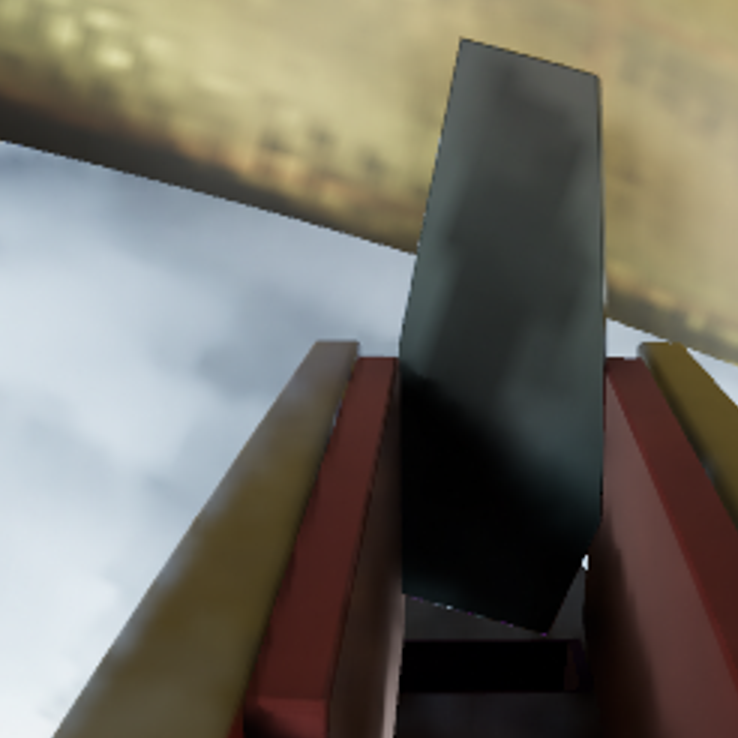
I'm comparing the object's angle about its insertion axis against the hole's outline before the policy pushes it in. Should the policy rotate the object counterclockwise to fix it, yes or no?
Yes.

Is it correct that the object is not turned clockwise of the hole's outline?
No

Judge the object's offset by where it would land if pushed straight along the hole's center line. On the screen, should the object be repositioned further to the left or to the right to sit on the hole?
It should be repositioned further to the left.

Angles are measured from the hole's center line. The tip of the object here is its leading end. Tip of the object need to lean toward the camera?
No

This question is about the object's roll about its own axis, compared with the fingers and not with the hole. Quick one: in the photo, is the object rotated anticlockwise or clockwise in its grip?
It's rotated clockwise in its grip.
